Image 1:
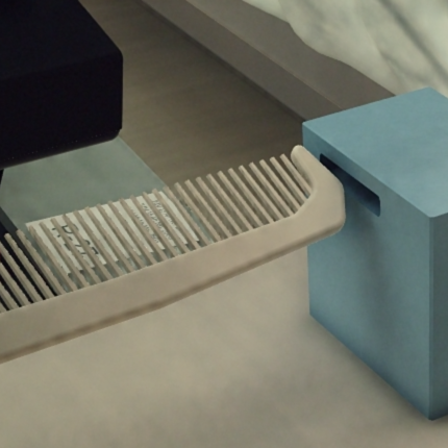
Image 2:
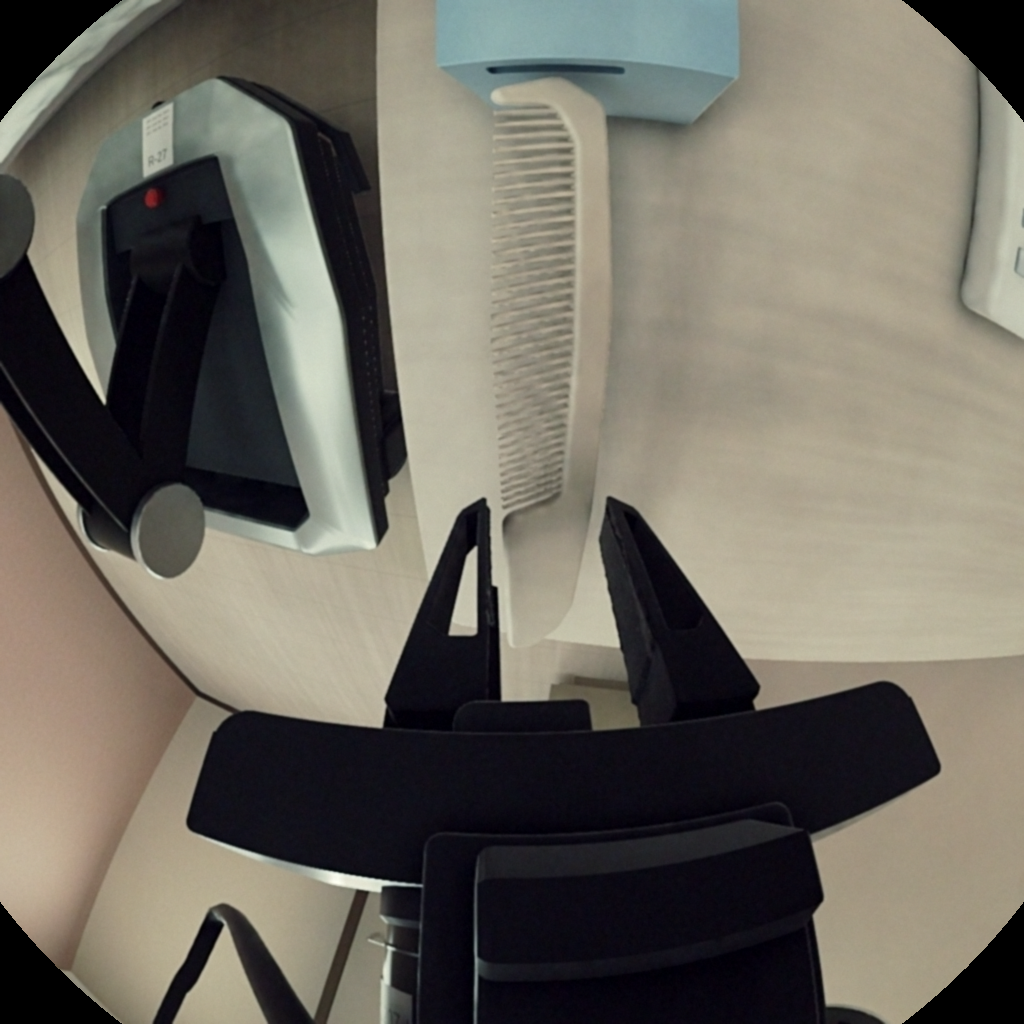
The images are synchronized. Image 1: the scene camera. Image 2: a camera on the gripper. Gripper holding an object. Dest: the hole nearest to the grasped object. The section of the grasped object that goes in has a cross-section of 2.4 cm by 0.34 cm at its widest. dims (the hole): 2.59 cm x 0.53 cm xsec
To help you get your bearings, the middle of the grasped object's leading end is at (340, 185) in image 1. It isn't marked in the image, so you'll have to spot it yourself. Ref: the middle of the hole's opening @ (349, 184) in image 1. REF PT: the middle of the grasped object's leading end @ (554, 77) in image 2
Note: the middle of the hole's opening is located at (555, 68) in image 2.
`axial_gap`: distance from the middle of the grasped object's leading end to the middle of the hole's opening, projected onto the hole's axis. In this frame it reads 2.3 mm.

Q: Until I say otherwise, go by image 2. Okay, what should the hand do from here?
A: Turn the object 32° counterclockwise, as seen from its rear end. Then slide it straight in.
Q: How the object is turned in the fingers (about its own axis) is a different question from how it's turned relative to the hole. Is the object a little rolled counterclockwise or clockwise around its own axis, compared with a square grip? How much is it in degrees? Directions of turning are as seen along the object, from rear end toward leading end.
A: 20° clockwise
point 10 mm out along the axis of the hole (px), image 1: (310, 196)
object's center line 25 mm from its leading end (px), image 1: (240, 216)
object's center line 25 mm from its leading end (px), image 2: (553, 193)
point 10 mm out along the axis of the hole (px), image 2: (554, 112)
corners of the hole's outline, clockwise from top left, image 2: (483, 67), (625, 67), (624, 74), (490, 74)
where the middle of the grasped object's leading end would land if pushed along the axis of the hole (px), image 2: (554, 67)
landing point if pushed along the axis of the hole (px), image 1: (349, 182)
